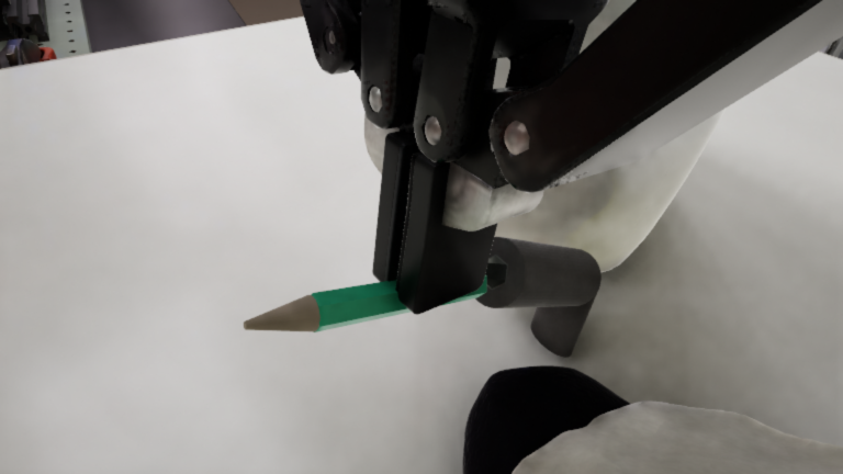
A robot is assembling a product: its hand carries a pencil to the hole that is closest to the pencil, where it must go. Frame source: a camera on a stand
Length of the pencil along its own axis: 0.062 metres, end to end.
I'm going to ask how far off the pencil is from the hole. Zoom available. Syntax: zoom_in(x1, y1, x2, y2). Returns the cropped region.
zoom_in(460, 220, 570, 330)
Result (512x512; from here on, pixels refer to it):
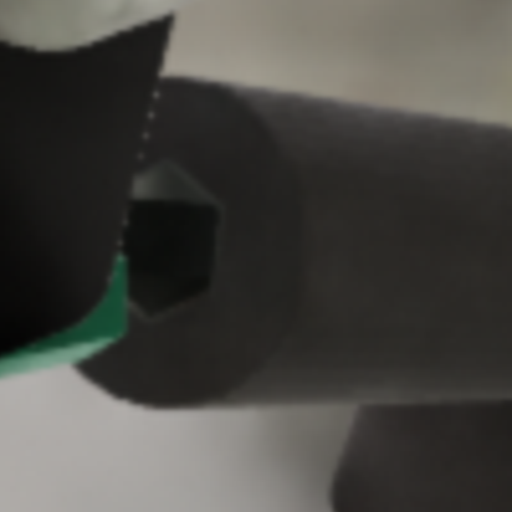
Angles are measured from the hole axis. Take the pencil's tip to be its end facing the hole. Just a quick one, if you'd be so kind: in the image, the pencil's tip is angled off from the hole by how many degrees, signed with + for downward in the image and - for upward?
-9°
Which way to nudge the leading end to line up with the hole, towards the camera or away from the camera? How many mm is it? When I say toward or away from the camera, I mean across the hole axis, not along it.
away, 0.5 mm
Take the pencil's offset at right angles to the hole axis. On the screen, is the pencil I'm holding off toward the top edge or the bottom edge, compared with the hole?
bottom
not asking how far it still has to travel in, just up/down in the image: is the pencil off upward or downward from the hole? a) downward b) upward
a
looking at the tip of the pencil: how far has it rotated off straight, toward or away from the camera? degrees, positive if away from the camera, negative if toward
-11°
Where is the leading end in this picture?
[83, 287]
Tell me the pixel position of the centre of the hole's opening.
[158, 240]
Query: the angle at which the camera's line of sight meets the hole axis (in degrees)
33 degrees
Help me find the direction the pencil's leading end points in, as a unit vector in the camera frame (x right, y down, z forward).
[0.78, -0.08, 0.62]
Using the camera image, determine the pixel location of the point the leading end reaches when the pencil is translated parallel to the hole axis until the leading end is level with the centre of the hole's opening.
[163, 290]
